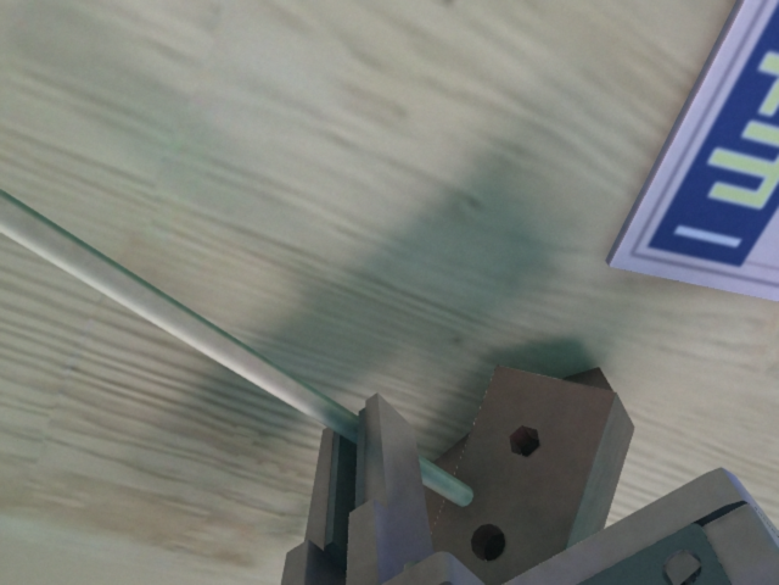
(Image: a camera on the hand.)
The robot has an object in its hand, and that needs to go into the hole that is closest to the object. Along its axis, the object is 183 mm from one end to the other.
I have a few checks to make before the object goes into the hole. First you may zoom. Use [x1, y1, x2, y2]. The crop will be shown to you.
[430, 405, 610, 585]
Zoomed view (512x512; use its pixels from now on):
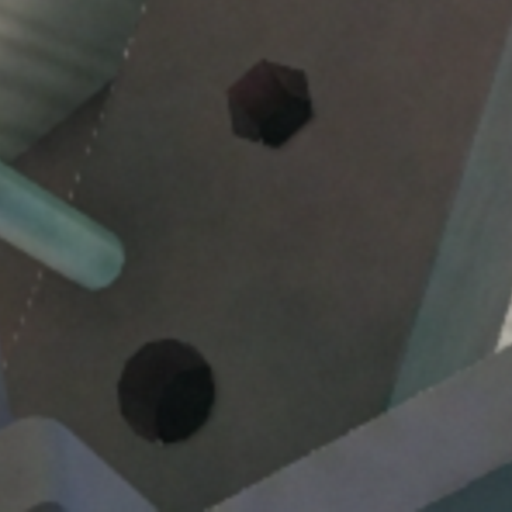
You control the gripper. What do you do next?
Tilt the object's back end 11° to the right and 4° toward the bottom of the picture, pivoting on its leading end. Move the object 2.0 mm to the right and 10.8 mm toward the bottom of the picture. Then guide it straight in.
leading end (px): [102, 262]
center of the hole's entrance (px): [165, 390]
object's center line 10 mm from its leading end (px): [50, 230]
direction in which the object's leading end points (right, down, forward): [0.60, 0.50, 0.62]
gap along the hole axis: 12.2 mm
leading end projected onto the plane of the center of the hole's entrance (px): [141, 293]
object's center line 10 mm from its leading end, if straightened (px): [66, 234]
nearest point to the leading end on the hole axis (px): [125, 362]
